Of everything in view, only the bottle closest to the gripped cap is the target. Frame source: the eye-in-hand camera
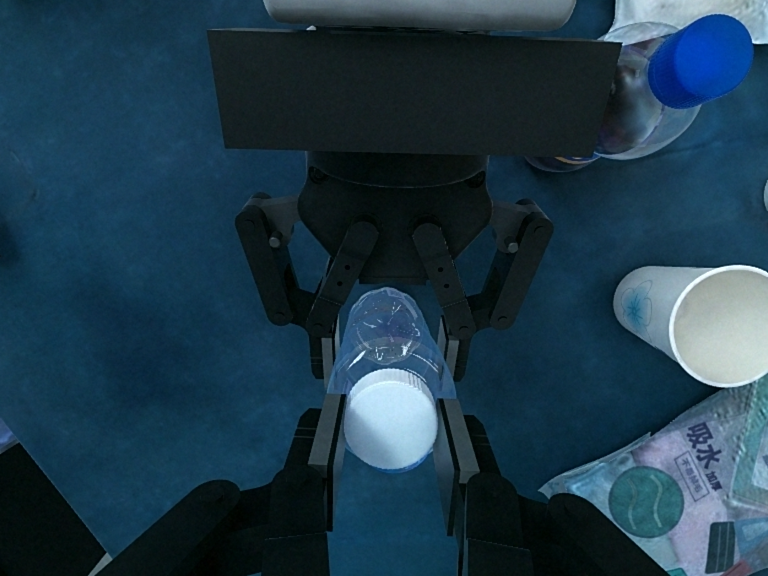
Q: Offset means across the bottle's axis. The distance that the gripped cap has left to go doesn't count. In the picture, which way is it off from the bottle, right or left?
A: left
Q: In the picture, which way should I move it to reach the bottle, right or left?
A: right
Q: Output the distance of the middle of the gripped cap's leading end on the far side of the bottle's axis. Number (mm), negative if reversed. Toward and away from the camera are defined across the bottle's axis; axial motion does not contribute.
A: -12
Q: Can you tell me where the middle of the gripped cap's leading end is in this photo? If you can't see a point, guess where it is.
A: (390, 411)
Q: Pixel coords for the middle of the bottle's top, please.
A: (394, 438)
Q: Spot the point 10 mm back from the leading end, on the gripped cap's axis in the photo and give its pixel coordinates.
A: (390, 424)
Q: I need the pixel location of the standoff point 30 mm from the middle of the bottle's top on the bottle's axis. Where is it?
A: (398, 488)
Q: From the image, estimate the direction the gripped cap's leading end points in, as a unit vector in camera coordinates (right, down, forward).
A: [-0.01, -0.17, 0.99]
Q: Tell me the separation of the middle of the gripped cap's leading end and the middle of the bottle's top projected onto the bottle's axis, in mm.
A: 2 mm
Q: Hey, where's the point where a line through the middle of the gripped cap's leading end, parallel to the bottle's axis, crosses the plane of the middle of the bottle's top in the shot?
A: (390, 408)
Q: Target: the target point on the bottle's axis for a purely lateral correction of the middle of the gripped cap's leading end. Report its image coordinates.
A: (394, 441)
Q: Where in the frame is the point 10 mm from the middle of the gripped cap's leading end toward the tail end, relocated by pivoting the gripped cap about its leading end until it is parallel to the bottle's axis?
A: (391, 424)
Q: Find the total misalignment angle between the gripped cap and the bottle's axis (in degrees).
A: 1 deg
